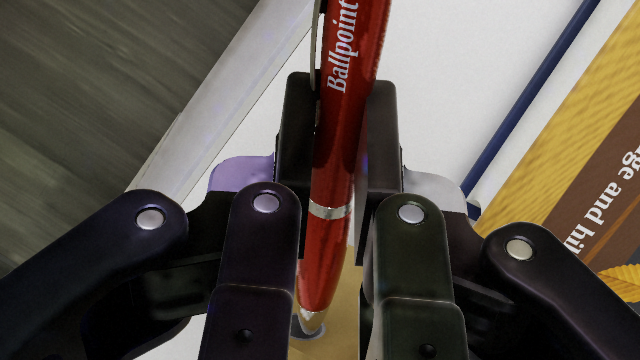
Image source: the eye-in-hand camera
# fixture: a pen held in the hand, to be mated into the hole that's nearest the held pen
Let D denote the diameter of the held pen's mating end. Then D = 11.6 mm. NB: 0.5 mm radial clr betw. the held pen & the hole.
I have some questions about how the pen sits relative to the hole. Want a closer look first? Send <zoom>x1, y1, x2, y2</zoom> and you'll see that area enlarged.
<zoom>160, 110, 410, 360</zoom>
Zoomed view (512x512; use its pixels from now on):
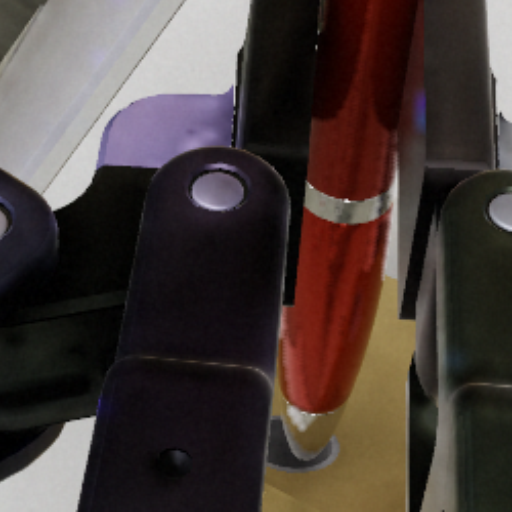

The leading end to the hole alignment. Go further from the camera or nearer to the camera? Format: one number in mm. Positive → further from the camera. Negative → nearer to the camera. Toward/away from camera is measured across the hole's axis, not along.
3.4

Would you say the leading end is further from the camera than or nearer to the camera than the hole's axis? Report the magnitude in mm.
nearer, 3.4 mm

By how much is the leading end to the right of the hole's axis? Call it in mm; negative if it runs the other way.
2.3

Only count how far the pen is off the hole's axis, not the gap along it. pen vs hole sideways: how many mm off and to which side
2.3 mm, right

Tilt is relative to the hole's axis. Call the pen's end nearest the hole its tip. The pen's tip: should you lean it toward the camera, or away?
toward

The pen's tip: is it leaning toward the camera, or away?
away
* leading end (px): [305, 450]
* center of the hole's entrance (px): [290, 442]
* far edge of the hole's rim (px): [293, 419]
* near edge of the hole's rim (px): [286, 467]
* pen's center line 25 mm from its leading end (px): [322, 339]
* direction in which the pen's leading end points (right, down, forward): [-0.10, 0.73, 0.67]
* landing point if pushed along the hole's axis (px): [304, 458]
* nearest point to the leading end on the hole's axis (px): [291, 435]
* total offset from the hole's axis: 4.1 mm
